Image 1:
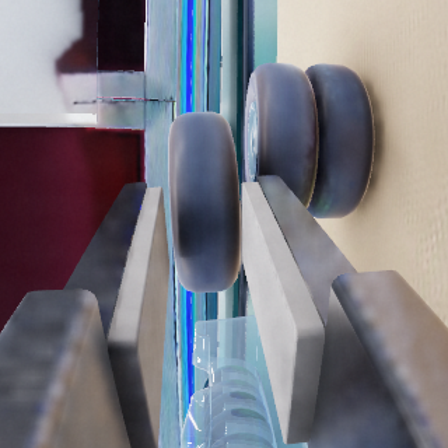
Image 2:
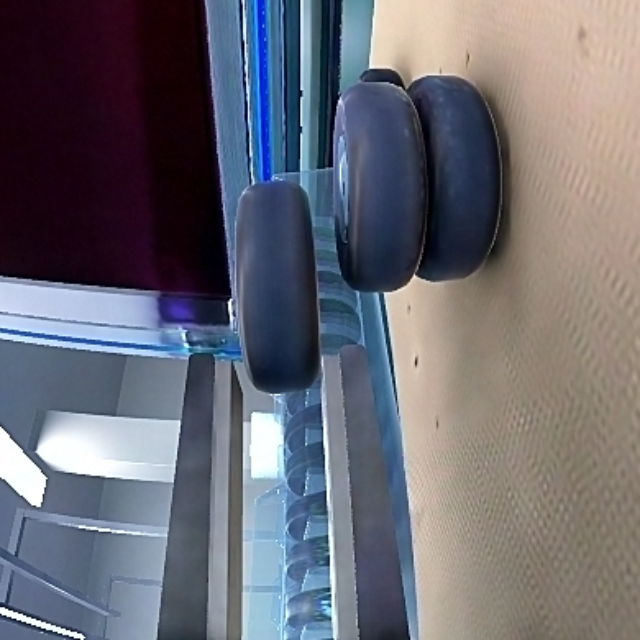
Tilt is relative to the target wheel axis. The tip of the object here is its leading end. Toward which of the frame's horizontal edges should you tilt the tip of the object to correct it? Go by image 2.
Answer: Toward the bottom edge

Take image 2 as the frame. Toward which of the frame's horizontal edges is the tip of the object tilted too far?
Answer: Toward the top edge

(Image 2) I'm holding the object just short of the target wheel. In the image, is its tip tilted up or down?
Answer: Up

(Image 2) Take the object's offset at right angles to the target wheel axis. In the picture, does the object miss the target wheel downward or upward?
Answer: It misses downward in the picture.

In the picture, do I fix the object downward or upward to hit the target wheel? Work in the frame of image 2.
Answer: Fix it upward in the picture.

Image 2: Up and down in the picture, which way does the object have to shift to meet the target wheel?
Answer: Up
